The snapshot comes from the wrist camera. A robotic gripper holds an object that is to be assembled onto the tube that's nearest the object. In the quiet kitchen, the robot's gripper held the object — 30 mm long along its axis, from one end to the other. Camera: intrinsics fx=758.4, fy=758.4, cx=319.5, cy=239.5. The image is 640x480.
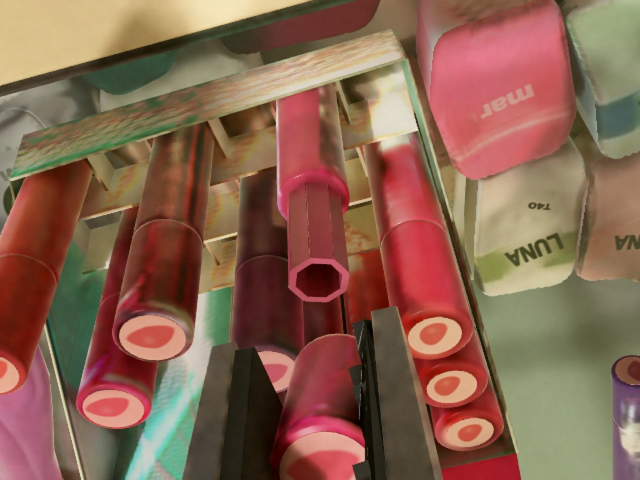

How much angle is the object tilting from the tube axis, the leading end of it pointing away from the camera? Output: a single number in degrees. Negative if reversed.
23
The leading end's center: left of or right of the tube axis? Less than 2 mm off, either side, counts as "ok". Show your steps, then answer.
Leading end at (339, 376), tube at (318, 280)
Gap along the axis ≈ 25.0 mm
Pushed straight on, it lands at (331, 281)
Its miss has a component of 12.7 px right
Scale that way ≈ 4.87 px/mm
Offset = 12.7 / 4.87 = 2.6 mm
=> right
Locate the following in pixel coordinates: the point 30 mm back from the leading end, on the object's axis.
(327, 473)
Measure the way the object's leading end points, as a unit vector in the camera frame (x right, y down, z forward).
[0.08, -0.29, 0.95]
